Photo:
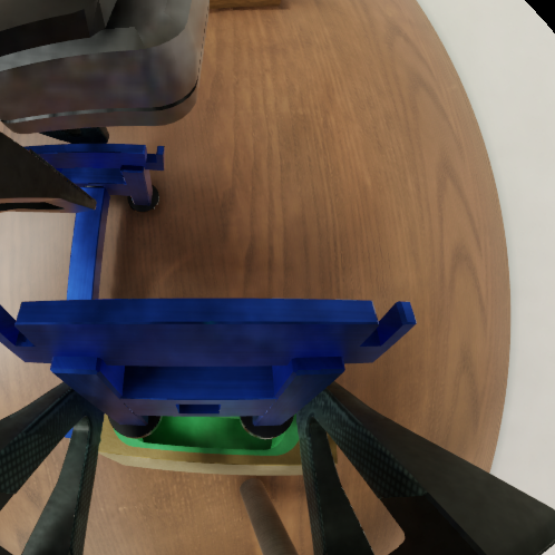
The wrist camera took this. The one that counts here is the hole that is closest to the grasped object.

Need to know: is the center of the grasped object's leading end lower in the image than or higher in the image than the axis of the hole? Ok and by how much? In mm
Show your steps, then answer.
Leading end at x=200, y=413, hole at x=206, y=422
Gap along the axis ≈ 25.9 mm
Pushed straight in, it lands at x=202, y=427
Its miss has a component of 5.8 px down in the image
Scale that way ≈ 2.02 px/mm
Offset = 5.8 / 2.02 = 2.9 mm
Answer: lower, 2.9 mm

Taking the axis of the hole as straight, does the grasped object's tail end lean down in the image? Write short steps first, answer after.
Leading end at x=200, y=413
50 mm back along its center line: x=197, y=371
If it were straight, that would be at x=195, y=359
The difference has a component of 11.6 px down in the image
At about 3.63 px/mm, that's 11.6 / 3.63 = 3.2 mm
Its tail end leans asin(3.2 / 50) = 4° that way, so its leading end points up in the image
Answer: yes

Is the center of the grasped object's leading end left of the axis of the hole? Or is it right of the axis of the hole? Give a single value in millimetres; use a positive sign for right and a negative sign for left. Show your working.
Leading end at x=200, y=413, hole at x=206, y=422
Gap along the axis ≈ 25.9 mm
Pushed straight in, it lands at x=202, y=427
Its miss has a component of 4.3 px left
Scale that way ≈ 2.11 px/mm
Offset = 4.3 / 2.11 = 2.0 mm
Answer: -2.0

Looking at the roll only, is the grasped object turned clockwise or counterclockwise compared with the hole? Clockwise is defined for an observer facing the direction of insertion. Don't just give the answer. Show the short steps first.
Across its leading end, its midline runs from x=110, y=410 to x=291, y=411
Matched to the hole, that would run from x=110, y=405 to x=292, y=417
So it's rolled about 4° counterclockwise
Answer: counterclockwise
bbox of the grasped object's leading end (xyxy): [109, 386, 291, 440]
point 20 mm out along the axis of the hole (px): x=205, y=410
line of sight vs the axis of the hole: 14°
